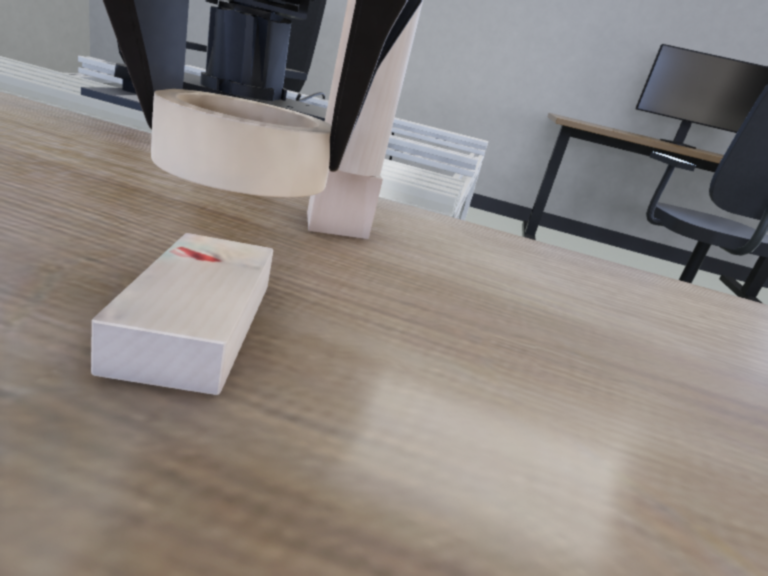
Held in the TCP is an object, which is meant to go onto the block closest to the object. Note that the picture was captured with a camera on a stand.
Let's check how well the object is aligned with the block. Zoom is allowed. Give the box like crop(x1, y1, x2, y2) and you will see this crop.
crop(40, 40, 380, 380)
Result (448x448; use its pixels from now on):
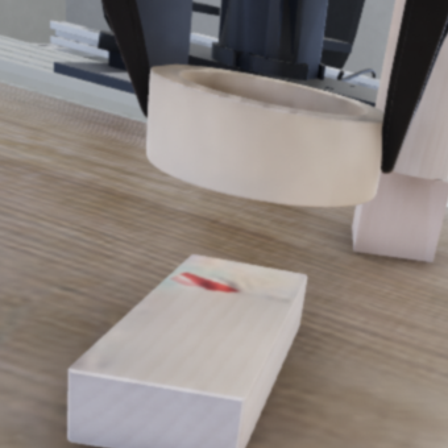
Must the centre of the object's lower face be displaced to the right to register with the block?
No
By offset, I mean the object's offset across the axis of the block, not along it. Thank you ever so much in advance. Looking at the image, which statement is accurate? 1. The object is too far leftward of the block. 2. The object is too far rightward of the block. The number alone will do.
2
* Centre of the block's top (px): [213, 310]
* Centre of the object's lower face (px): [267, 173]
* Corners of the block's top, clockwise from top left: [64, 368], [190, 251], [309, 274], [246, 399]
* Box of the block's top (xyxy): [64, 251, 309, 399]
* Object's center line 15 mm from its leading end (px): [276, 91]
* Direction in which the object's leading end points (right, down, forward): [-0.23, 0.89, 0.39]
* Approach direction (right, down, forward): [-0.21, 0.89, 0.40]
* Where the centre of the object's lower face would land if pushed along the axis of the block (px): [252, 317]
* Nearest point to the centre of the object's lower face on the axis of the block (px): [224, 164]
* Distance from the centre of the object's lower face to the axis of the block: 8 mm
